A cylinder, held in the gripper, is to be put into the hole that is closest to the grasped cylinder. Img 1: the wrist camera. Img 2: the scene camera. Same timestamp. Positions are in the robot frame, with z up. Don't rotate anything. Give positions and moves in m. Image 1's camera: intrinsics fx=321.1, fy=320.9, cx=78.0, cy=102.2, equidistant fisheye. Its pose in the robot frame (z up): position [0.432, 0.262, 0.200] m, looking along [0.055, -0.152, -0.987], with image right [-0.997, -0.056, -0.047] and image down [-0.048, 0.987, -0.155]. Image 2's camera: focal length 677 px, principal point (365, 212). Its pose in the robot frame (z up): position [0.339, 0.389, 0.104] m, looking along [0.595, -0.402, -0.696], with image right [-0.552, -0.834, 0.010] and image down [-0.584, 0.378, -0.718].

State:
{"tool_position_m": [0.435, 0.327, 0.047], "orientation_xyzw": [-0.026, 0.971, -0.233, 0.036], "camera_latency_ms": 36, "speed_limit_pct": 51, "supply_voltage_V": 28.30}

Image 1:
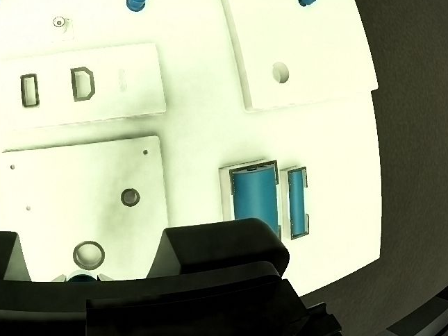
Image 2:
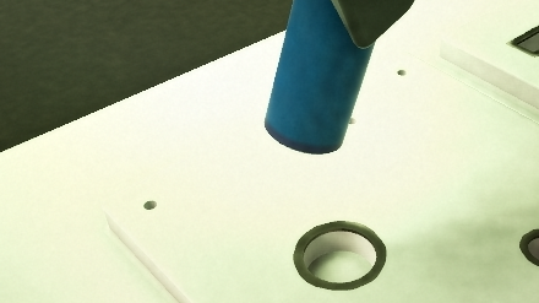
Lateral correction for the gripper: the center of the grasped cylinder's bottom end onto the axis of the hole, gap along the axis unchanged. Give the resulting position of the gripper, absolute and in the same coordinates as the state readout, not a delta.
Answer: [0.431, 0.321, 0.047]
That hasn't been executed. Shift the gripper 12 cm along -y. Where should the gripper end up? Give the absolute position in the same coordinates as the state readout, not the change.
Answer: [0.435, 0.207, 0.047]
